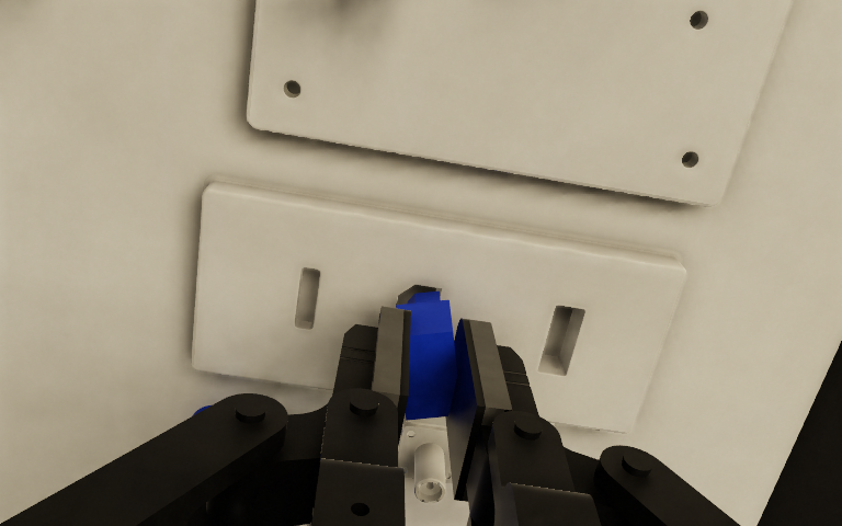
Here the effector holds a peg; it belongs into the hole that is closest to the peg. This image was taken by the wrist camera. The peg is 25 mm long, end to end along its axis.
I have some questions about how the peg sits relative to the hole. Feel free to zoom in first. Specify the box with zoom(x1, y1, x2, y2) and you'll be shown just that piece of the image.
zoom(360, 260, 500, 400)
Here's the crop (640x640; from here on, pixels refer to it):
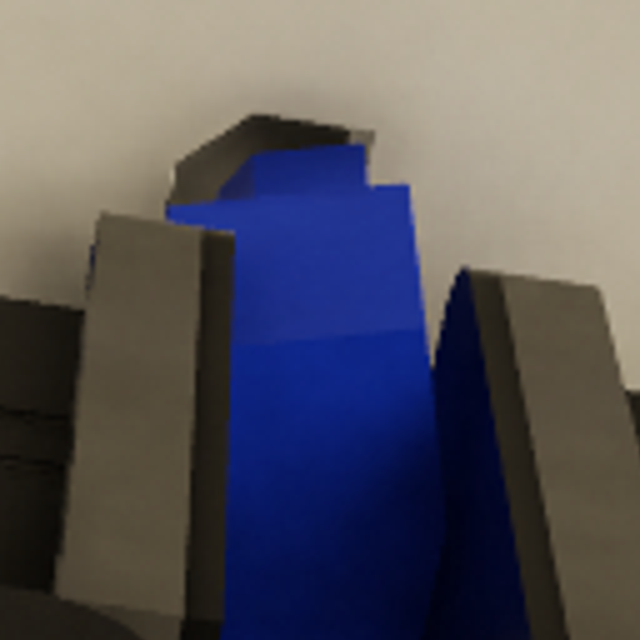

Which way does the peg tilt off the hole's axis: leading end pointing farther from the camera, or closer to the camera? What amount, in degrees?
farther, 1 degree

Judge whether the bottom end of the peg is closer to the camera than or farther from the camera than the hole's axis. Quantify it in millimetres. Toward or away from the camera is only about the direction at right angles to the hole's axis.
0 mm

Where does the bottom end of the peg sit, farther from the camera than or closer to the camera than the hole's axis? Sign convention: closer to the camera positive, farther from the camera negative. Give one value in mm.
0

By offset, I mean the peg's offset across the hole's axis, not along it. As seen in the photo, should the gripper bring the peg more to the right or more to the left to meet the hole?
It should bring it more to the left.

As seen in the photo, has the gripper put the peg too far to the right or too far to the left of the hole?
It has put it too far to the right.

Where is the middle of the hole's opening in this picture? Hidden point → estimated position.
[249, 271]

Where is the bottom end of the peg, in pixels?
[304, 288]

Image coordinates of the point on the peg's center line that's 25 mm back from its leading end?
[316, 530]

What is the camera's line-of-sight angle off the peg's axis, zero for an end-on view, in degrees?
27 degrees

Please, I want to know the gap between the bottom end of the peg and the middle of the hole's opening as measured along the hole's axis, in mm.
1 mm

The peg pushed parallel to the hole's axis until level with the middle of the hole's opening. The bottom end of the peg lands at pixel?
[304, 279]

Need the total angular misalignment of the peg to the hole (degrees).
1 degree
